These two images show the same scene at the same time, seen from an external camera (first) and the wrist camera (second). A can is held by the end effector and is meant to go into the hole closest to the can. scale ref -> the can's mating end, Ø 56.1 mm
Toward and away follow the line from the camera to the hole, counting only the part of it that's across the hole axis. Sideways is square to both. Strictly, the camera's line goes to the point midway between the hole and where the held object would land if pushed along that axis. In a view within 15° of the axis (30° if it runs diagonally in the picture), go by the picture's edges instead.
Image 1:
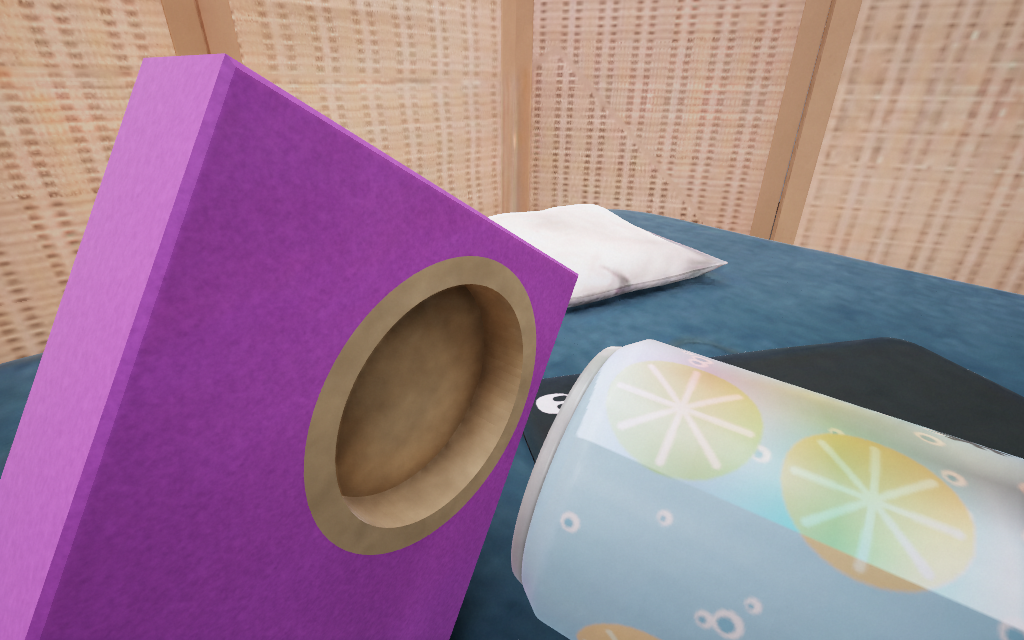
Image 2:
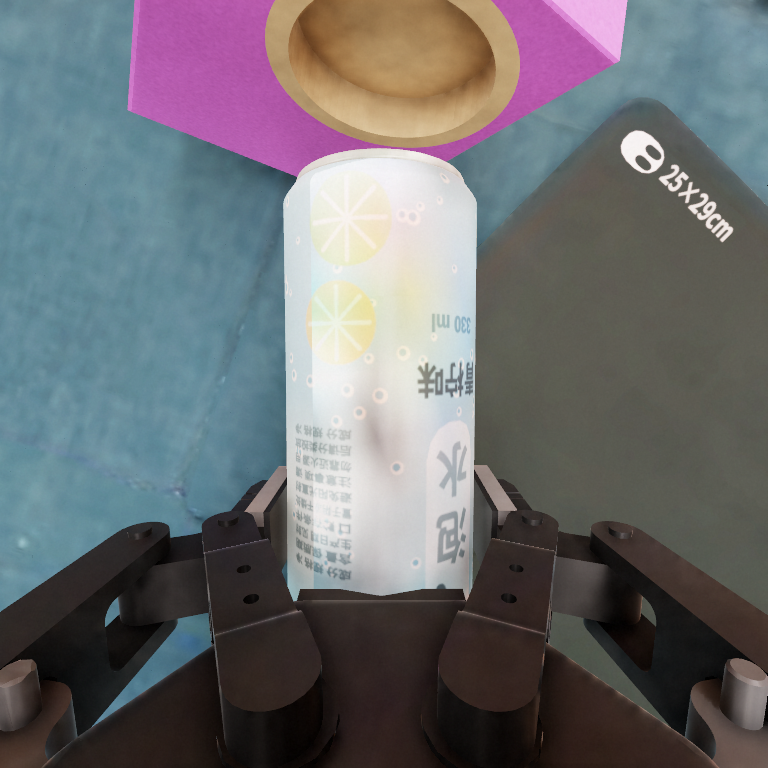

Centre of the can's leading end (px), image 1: (571, 457)
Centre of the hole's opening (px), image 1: (447, 406)
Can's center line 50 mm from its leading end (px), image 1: (855, 593)
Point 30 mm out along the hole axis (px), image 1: (548, 462)
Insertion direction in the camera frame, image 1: [-0.78, -0.29, 0.55]
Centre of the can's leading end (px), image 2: (380, 185)
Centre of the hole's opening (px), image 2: (391, 77)
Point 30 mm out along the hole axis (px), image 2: (377, 175)
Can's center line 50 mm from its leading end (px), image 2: (378, 357)
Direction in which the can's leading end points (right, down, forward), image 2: [0.01, -1.00, -0.06]
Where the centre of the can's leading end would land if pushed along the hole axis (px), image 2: (395, 70)
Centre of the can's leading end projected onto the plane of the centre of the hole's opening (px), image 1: (450, 394)
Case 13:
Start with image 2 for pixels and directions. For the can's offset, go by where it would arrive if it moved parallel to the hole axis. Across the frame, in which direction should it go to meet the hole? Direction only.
left
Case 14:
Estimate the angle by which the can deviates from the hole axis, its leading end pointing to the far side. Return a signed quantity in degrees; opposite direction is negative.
-4.2
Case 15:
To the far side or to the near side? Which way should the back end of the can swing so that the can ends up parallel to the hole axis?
Near side
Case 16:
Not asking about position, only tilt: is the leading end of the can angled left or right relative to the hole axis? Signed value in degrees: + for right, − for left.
-7.6
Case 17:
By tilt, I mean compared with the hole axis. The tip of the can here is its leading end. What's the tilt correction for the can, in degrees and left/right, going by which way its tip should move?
7.6° right
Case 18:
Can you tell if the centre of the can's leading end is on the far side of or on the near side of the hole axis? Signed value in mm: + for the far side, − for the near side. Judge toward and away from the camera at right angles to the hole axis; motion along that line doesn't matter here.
-3
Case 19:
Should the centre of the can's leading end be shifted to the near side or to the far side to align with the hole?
Far side
